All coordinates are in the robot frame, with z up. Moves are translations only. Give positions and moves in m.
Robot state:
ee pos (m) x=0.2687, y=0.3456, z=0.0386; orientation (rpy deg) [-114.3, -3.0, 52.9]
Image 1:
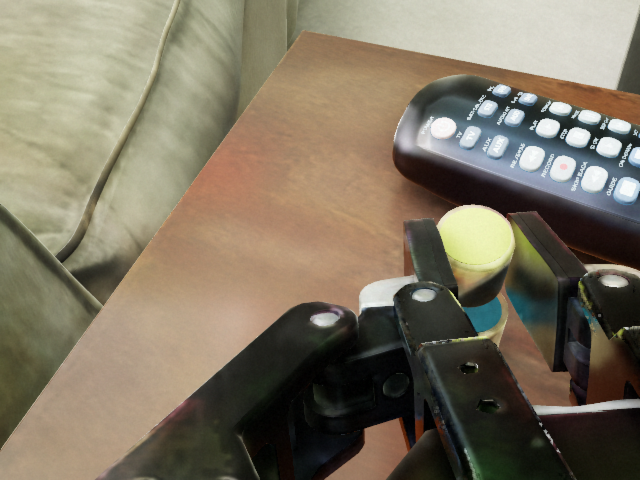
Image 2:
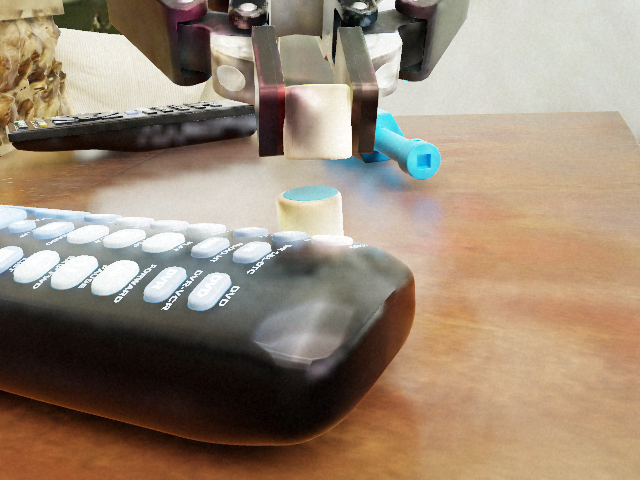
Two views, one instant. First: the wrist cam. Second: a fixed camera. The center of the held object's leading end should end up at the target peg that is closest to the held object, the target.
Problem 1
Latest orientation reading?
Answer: [-114.3, -3.0, 52.9]
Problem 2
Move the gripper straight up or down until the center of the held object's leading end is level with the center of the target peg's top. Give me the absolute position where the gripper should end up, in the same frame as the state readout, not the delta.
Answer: x=0.2687, y=0.3456, z=0.0288
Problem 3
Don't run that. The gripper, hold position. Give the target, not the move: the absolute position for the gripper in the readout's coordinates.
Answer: x=0.2687, y=0.3456, z=0.0386
